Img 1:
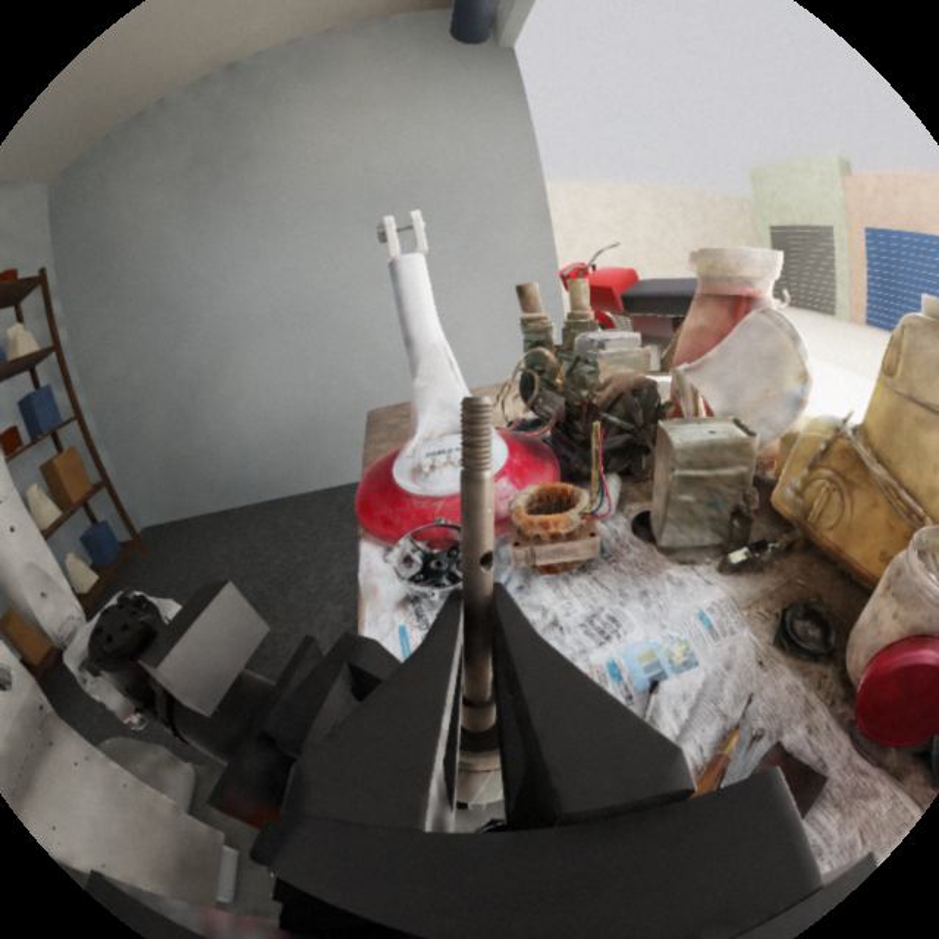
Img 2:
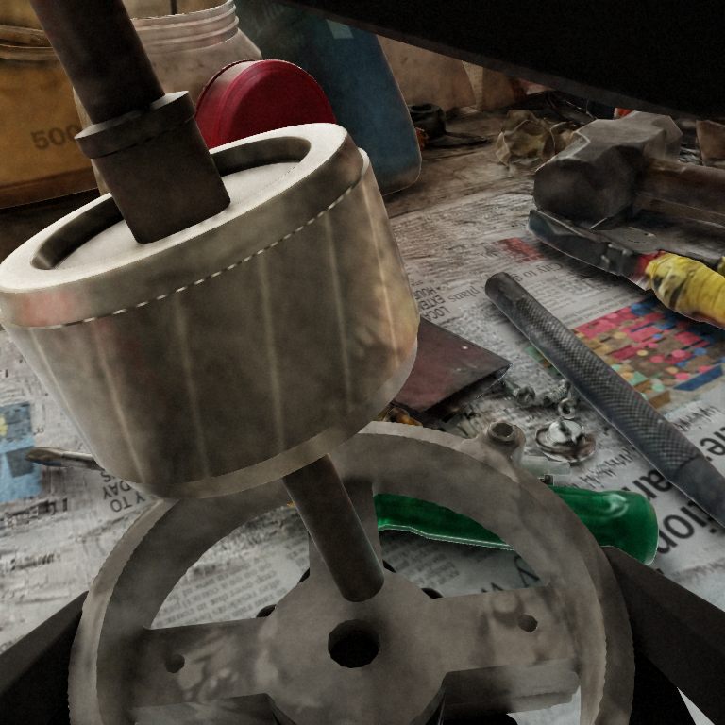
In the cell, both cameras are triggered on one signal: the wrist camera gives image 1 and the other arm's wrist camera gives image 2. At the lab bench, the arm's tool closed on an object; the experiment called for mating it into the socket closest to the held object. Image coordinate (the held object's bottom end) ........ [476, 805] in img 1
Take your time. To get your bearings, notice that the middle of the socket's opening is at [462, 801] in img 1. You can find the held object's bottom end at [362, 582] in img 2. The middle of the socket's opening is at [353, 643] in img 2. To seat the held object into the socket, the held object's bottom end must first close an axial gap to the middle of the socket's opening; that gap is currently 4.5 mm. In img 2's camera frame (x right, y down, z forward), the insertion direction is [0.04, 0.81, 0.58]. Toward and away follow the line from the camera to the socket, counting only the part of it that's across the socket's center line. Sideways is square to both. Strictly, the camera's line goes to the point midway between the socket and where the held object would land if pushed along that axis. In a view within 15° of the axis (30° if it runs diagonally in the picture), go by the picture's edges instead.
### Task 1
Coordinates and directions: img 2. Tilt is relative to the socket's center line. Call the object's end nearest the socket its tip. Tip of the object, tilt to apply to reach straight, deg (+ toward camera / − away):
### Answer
-6°

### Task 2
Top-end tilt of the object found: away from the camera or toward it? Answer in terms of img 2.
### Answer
The top end is tilted 6° away from the camera.

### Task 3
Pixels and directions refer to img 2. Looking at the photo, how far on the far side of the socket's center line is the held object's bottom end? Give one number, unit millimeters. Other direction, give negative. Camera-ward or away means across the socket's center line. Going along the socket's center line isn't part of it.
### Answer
7.9

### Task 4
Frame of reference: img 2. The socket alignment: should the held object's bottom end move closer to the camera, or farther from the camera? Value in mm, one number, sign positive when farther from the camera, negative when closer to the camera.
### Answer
-7.9

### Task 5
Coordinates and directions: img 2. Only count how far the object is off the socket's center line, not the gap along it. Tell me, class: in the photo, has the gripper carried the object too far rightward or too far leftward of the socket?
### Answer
It has carried it too far rightward.

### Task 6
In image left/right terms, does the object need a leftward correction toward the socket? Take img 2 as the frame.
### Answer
Yes

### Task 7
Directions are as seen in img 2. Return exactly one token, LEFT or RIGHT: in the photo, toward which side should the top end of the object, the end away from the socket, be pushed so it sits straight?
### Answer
RIGHT

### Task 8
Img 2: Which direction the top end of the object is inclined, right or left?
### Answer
It is inclined to the left.
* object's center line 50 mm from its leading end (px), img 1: [477, 744]
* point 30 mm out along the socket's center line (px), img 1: [448, 784]
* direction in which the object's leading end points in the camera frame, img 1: [0.01, 0.98, 0.21]
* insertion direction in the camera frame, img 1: [0.17, 0.88, 0.45]
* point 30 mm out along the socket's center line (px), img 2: [343, 513]
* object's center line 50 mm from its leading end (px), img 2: [236, 326]
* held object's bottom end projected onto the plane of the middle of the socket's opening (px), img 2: [363, 599]
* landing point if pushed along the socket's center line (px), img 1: [478, 807]
